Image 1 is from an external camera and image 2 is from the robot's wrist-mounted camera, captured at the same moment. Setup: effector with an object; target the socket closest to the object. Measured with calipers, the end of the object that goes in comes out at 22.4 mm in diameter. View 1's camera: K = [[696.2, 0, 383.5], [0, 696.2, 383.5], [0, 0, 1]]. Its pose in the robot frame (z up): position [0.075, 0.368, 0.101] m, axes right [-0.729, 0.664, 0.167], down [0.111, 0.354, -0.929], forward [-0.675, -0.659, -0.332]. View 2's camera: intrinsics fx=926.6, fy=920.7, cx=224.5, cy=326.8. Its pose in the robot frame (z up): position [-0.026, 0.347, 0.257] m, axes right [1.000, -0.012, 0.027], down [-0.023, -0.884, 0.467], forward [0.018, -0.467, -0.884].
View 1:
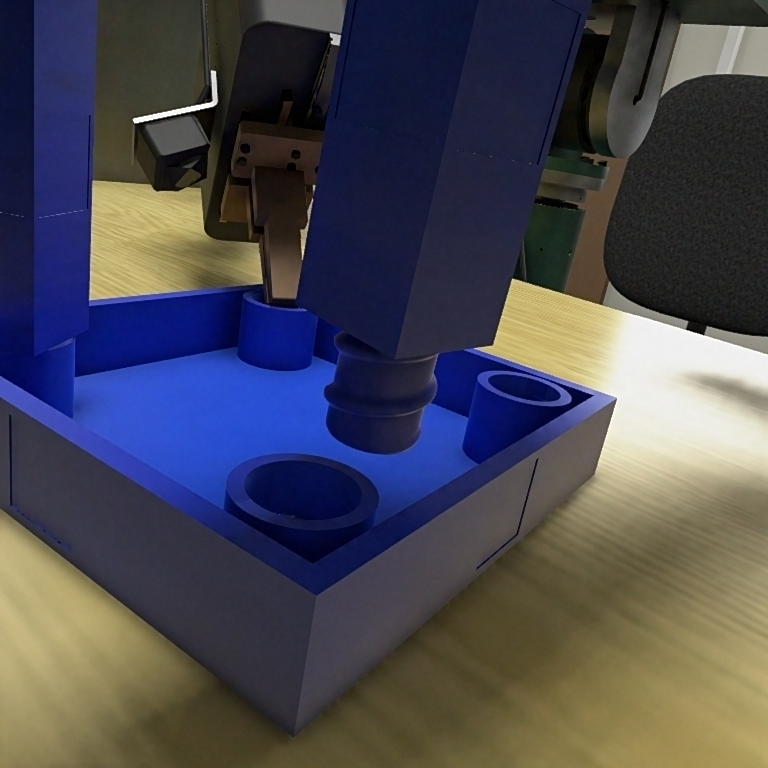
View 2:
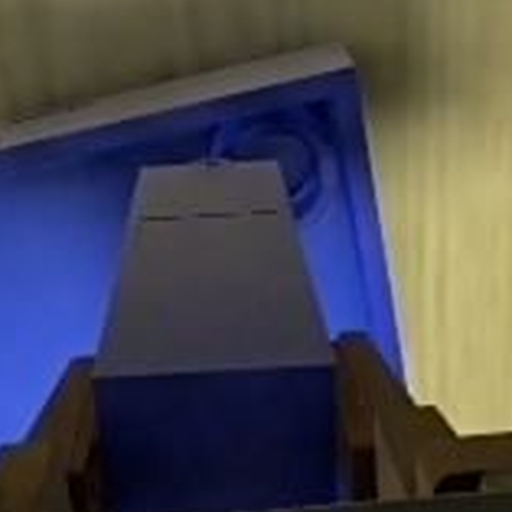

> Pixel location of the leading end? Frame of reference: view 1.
(371, 432)
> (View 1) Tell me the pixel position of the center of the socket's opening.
(304, 488)
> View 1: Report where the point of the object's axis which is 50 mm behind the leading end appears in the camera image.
(423, 202)
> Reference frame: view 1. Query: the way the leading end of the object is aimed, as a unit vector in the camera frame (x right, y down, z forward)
[-0.21, 0.91, 0.37]
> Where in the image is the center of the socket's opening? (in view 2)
(275, 182)
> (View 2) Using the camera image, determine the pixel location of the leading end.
(211, 196)
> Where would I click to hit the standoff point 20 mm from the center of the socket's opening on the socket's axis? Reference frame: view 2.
(282, 209)
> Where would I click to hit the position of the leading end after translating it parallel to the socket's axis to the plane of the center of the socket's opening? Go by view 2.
(210, 183)
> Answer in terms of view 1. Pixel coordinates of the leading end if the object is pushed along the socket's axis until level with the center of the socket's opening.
(364, 472)
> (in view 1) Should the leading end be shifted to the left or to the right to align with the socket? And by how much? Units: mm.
Left, 12 mm
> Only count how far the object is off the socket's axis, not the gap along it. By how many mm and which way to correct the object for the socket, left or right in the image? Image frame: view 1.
12 mm left
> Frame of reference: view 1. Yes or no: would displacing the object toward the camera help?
Yes
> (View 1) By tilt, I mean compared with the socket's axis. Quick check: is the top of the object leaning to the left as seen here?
No.
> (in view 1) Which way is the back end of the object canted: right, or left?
It's canted right.
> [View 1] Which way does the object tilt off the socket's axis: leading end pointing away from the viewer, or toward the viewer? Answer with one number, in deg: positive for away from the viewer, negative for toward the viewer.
2
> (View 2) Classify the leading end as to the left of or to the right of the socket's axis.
Left
